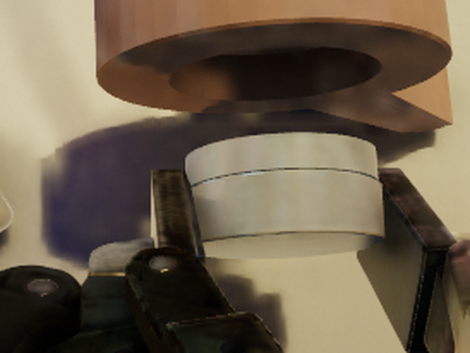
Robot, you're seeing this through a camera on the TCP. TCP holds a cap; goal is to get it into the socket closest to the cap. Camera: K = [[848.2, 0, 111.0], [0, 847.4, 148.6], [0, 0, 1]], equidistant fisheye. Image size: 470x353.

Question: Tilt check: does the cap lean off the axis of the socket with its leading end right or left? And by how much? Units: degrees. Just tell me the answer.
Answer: Right, 1 degree
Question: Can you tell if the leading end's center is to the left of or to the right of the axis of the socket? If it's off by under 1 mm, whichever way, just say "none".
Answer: none
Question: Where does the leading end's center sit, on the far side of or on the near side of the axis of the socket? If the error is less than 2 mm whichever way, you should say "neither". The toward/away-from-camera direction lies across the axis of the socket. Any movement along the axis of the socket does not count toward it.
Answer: neither
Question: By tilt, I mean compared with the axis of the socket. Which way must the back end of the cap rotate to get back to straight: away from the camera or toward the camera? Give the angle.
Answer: Away from the camera, 5°
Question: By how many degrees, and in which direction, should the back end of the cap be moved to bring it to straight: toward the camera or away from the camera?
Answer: 5°, away from the camera
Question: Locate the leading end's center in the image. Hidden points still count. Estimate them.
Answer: [280, 157]
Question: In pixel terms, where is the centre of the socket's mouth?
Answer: [275, 76]
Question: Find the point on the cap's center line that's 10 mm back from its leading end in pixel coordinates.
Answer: [283, 207]
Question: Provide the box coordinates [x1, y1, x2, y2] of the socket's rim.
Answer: [169, 46, 381, 100]
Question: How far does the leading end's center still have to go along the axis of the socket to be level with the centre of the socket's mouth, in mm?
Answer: 16.4 mm
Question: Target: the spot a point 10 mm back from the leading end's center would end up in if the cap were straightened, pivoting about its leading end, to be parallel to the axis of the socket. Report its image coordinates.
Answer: [283, 208]
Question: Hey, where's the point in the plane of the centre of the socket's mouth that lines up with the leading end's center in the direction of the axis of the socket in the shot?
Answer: [274, 76]
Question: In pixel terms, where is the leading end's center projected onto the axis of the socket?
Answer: [281, 157]
